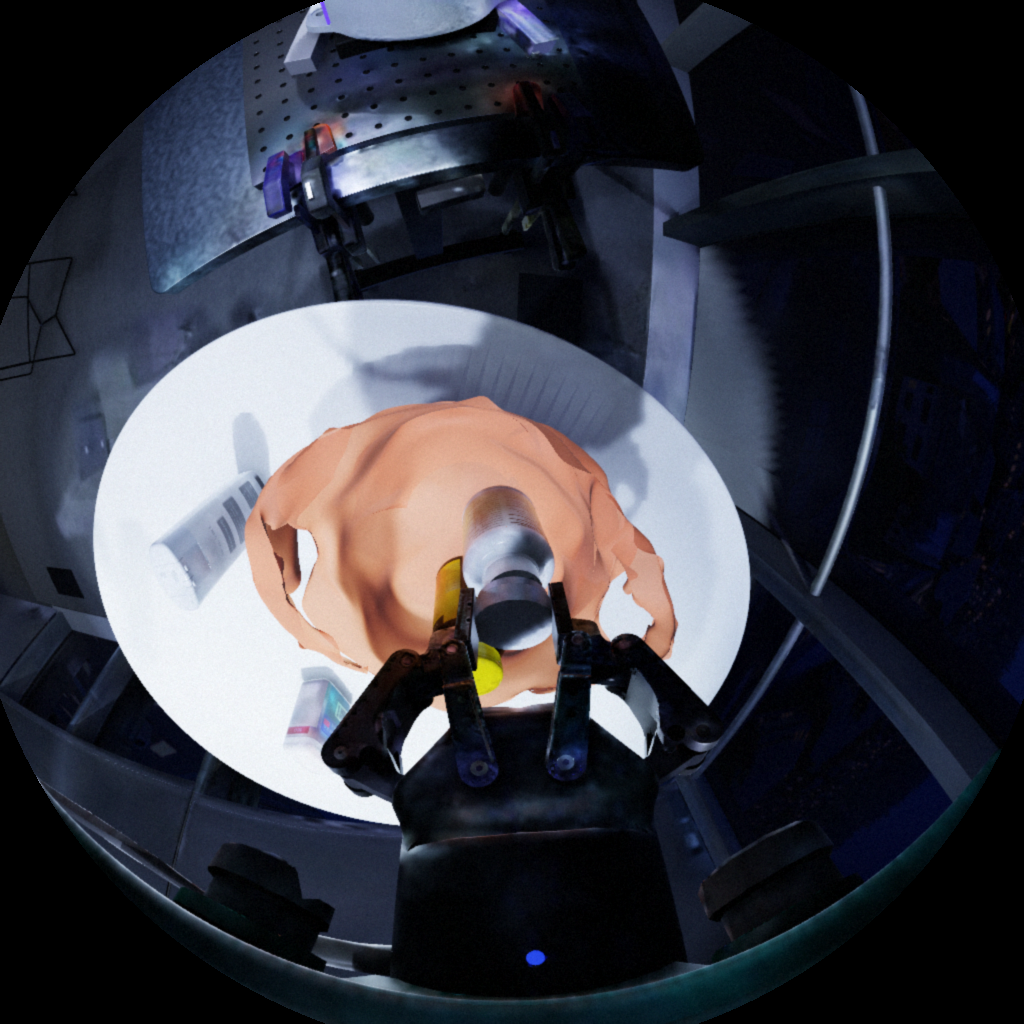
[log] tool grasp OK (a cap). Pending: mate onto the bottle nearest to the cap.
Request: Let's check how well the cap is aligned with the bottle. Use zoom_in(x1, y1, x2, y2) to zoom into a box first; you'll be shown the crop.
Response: zoom_in(470, 520, 590, 640)
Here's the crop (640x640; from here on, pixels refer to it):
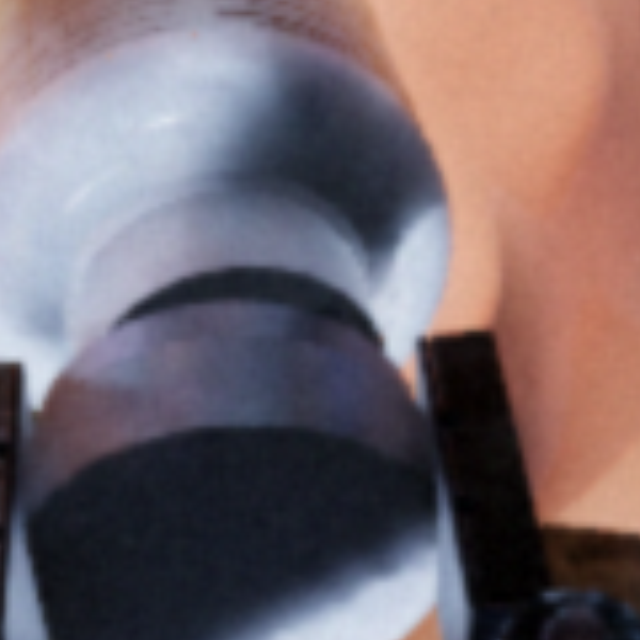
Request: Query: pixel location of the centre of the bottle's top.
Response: (237, 393)
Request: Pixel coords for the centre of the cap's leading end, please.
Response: (227, 438)
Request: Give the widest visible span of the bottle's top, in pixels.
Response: 313
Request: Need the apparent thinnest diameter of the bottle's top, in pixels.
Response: 241
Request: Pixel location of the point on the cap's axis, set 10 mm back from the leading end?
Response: (232, 517)
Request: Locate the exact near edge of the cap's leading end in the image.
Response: (197, 303)
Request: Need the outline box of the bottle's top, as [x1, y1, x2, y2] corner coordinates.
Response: [80, 265, 390, 510]
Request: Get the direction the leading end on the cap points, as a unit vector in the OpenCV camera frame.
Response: [-0.04, -0.56, 0.83]
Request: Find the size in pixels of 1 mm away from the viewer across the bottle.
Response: 7.5
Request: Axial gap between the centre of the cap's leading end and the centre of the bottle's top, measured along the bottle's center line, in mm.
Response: 14 mm
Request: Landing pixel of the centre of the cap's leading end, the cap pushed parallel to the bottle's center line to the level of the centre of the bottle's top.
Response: (210, 351)
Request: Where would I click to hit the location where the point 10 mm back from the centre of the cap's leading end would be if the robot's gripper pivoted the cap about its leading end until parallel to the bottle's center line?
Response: (240, 506)
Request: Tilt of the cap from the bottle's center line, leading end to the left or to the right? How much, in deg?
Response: 6° right
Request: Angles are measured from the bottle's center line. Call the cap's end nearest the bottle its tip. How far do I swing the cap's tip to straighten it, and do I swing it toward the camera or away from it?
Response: 7°, away from the camera
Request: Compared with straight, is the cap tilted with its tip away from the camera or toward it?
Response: It's tilted with its tip toward the camera.
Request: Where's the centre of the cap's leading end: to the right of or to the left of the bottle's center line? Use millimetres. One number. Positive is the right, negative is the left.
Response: -2
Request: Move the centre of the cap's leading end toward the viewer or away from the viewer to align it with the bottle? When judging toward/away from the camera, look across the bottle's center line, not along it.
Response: away
